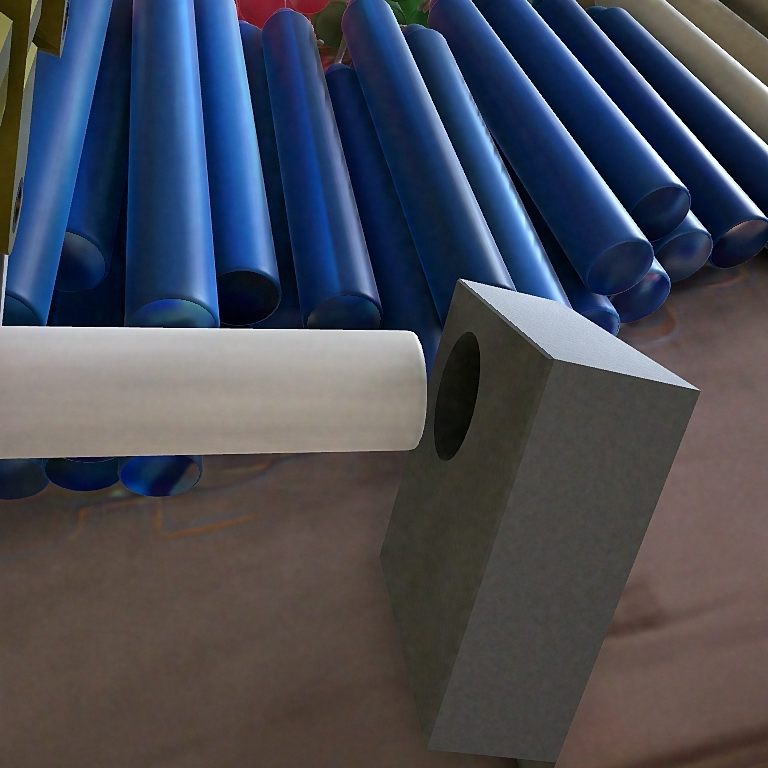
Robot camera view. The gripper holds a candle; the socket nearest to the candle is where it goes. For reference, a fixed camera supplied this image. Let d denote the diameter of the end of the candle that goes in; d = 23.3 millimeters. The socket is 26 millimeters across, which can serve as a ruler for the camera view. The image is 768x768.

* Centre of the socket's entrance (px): (455, 396)
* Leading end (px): (413, 390)
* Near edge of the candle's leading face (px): (428, 393)
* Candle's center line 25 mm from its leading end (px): (285, 390)
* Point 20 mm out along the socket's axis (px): (357, 376)
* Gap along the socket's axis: 8.5 mm
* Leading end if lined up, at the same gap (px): (414, 387)
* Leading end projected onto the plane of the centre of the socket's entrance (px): (454, 398)
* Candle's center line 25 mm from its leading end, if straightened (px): (288, 365)
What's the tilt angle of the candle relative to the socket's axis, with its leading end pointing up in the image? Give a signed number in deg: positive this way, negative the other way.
11
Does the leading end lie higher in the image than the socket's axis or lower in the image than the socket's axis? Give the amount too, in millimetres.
0.5 mm lower
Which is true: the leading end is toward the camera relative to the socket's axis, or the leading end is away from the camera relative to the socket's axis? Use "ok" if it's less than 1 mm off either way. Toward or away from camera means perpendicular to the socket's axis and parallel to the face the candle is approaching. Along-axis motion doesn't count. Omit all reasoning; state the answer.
ok
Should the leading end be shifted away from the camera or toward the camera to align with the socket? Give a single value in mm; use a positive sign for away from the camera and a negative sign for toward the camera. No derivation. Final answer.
-0.3
